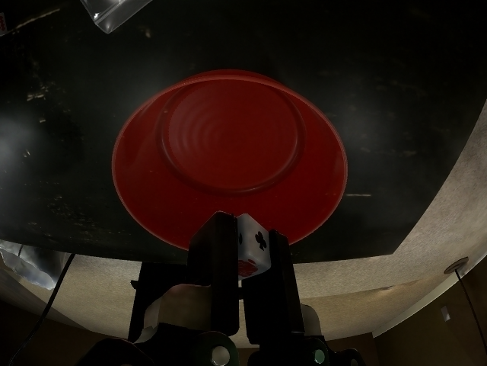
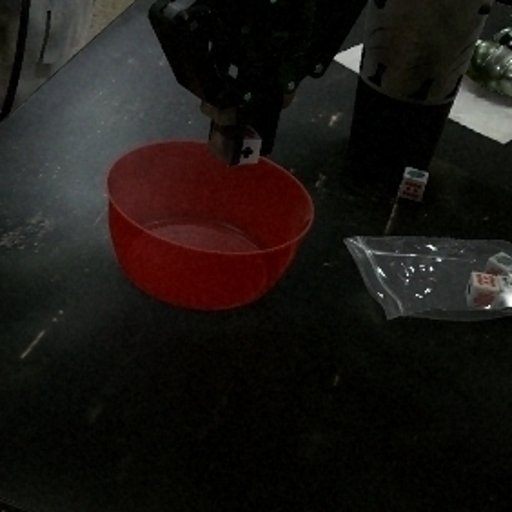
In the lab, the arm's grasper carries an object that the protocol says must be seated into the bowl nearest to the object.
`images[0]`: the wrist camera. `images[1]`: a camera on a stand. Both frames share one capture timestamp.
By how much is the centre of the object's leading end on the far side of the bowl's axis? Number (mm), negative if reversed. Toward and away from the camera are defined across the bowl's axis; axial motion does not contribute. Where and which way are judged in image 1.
-13.1

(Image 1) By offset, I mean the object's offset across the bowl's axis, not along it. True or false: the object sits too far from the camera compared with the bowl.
False

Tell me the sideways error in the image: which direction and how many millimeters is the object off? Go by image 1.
Right, 5.5 mm

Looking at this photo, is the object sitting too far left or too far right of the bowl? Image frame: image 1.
It's sitting too far right.

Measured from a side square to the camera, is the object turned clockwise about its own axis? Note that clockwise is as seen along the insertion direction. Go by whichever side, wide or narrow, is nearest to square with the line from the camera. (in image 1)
no
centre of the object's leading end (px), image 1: (241,230)
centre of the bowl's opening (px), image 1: (228,195)
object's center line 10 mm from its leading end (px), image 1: (241,253)
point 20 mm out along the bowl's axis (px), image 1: (227,228)
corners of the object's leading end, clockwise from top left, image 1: (210,228), (246,210), (270,231), (236,246)
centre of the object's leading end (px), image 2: (239,157)
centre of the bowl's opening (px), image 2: (210,192)
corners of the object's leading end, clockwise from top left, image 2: (220,150), (247,149), (258,164), (231,165)
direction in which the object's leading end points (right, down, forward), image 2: [-0.17, 0.87, 0.47]
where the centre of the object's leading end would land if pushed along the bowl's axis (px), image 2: (229,204)
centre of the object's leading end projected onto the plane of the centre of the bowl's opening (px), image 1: (240,175)
